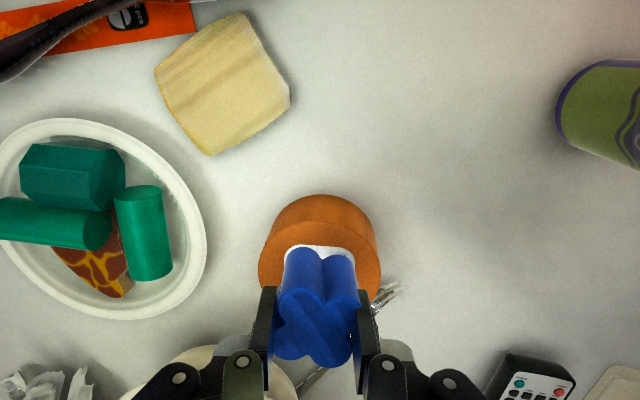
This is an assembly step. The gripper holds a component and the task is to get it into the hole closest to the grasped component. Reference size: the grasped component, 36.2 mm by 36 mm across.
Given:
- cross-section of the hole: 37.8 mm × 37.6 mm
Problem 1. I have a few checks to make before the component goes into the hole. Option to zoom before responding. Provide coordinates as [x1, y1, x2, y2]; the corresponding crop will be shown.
[230, 150, 460, 380]
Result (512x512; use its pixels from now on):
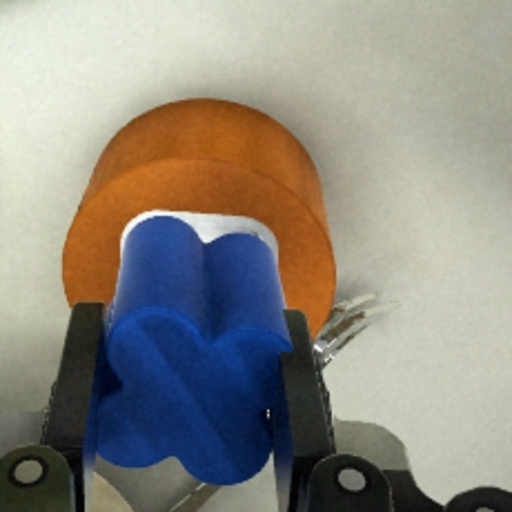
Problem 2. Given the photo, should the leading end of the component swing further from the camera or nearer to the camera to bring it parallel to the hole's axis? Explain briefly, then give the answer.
If it were straight, the component would be seen about 36° from end-on
It's seen about 31° from end-on
Its back end leans 36 - 31 = 5° nearer to the camera, so its leading end points further from the camera
Answer: Nearer
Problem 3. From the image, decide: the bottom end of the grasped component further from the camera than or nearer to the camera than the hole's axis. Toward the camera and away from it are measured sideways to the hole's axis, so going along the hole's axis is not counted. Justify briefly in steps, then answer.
Leading end at [190, 291], hole at [197, 281]
Gap along the axis ≈ 27.3 mm
Pushed straight in, it lands at [198, 230]
Its miss has a component of 50.6 px nearer to the camera
Scale that way ≈ 3.14 px/mm
Offset = 50.6 / 3.14 = 16.1 mm
Answer: Nearer
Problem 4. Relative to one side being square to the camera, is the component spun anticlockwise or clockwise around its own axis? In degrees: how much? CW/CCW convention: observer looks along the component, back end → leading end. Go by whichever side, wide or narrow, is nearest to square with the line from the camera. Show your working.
Across its leading end, its midline runs from [115, 275] to [264, 307]
Square to the camera, that would run from [114, 291] to [267, 291]
So it's rolled about 14° clockwise
Answer: 14 degrees clockwise
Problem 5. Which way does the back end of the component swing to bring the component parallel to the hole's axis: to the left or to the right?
Left
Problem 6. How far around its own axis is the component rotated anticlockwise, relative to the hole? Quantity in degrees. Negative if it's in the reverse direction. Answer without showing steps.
-11
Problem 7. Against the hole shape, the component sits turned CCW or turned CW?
CW
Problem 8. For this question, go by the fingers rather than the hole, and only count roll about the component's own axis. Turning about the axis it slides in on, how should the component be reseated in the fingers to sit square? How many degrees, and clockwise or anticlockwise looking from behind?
12 degrees anticlockwise
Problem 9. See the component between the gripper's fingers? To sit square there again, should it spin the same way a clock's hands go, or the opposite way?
It should spin the opposite way to a clock's hands, by 12°.
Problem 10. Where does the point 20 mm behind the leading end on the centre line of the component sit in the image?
[190, 341]
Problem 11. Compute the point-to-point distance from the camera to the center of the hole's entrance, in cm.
21.8 cm
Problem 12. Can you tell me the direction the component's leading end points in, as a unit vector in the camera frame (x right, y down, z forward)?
[-0.01, -0.30, 0.95]
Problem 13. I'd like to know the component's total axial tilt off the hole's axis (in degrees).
7
